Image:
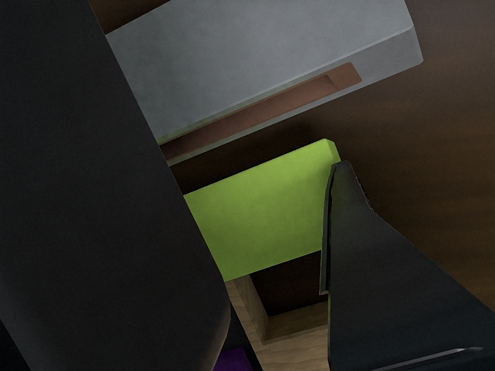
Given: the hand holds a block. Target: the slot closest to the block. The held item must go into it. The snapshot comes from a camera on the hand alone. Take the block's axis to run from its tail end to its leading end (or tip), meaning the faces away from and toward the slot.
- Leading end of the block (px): [239, 175]
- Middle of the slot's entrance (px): [234, 123]
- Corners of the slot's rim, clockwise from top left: [135, 155], [326, 73], [338, 89], [159, 163]
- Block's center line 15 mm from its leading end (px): [256, 224]
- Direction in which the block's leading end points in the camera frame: [-0.32, -0.94, 0.12]
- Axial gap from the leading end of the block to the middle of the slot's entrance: 1.07 cm
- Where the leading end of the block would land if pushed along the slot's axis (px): [230, 141]
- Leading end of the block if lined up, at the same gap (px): [244, 159]
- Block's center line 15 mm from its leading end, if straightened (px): [253, 225]
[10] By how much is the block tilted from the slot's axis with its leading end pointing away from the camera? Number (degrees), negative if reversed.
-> -8
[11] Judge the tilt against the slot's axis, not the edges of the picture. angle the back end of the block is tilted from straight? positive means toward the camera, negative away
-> -8°
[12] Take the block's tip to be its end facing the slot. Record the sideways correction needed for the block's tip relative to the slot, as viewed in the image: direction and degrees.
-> Right, 4°
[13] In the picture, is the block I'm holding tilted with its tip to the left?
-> Yes
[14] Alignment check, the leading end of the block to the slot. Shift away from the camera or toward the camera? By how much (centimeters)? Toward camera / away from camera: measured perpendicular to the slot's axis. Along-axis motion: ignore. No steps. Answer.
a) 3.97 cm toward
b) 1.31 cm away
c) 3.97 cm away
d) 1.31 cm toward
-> d
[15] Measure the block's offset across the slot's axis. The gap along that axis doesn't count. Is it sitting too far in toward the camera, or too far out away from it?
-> Too far out away from it
